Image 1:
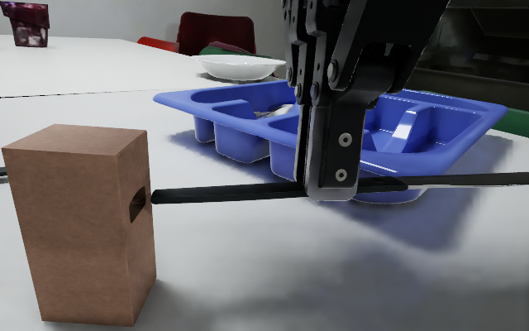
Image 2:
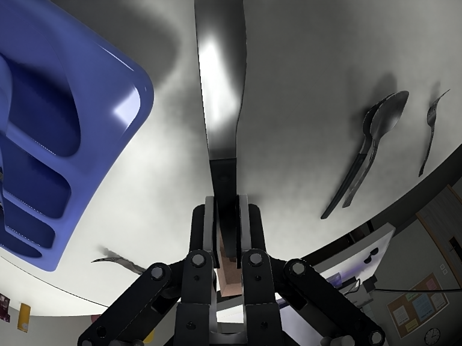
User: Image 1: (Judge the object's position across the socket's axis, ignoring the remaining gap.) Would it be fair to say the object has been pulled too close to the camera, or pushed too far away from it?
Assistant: pushed

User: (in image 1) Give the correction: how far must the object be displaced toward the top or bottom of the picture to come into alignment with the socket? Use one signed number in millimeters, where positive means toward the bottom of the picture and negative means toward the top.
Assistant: +2.9 mm

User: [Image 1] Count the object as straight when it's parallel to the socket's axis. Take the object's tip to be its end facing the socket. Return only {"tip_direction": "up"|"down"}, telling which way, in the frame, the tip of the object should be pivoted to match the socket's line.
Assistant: {"tip_direction": "up"}

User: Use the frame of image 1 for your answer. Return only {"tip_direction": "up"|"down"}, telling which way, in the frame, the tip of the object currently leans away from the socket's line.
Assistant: {"tip_direction": "down"}

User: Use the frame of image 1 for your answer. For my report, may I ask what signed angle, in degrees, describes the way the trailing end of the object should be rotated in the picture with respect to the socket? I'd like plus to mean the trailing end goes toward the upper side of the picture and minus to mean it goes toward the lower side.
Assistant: -7.3°

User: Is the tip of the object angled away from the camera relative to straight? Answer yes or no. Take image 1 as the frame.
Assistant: no
